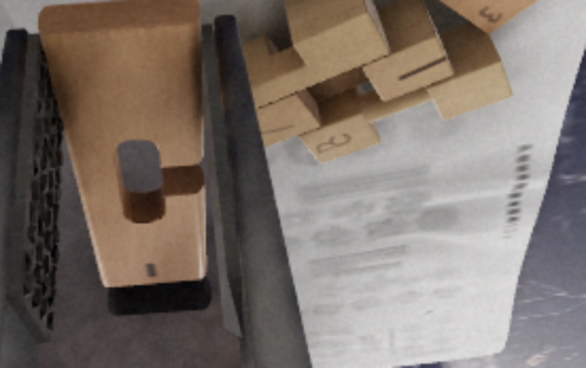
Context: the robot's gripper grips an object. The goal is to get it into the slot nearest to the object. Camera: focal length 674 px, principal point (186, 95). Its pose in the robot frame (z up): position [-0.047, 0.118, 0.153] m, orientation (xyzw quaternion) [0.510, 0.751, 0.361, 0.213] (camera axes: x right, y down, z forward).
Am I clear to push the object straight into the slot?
No. Swing the object's rear end 2.0 degrees to the left and 3.4 degrees nearer to the camera, pivoting on its leading end. Then guide it straight in.

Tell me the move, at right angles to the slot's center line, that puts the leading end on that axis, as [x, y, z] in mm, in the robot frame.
[-0.1, 0.1, -0.2]

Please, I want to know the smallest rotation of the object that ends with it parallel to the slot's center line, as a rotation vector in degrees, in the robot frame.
[-2, 3, 1]

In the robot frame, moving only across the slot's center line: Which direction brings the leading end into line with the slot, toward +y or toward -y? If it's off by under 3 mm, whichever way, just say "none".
none

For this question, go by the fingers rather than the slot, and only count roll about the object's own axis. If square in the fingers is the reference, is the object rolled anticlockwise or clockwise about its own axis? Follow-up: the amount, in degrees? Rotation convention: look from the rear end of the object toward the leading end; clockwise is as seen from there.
Anticlockwise, 0.8 degrees

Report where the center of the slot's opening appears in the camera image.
(159, 295)

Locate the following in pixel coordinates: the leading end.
(153, 269)

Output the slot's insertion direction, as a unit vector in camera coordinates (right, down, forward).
[0.06, 0.65, 0.76]

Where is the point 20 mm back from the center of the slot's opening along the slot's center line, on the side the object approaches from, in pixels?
(153, 264)

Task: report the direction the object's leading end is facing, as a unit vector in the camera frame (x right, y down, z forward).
[0.03, 0.70, 0.72]

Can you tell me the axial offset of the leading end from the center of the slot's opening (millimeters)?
17.2 mm

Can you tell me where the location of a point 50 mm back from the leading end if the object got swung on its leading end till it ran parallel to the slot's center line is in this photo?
(132, 167)

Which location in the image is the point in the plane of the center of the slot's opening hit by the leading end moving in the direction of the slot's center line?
(159, 295)
